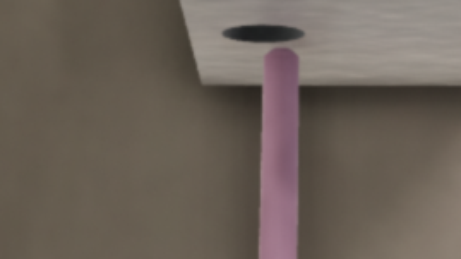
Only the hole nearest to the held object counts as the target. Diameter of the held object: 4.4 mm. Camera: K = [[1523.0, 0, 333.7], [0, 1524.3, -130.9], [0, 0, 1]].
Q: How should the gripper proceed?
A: Swing the held object's back end 10.2 deg away from the camera, pivoting on its leading end. Move the held object 2.2 mm left and 4.3 mm toward the camera. Then slide it straight in.

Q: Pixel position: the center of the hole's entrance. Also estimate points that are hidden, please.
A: (263, 33)

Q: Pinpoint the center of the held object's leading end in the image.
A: (281, 51)

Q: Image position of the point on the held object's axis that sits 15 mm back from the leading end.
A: (279, 169)

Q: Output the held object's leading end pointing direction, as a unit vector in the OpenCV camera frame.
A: [0.00, -0.88, 0.48]

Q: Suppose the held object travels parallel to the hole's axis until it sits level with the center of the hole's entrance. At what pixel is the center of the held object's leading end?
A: (281, 41)

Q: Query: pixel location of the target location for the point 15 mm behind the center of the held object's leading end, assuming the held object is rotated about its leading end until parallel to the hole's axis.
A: (280, 174)
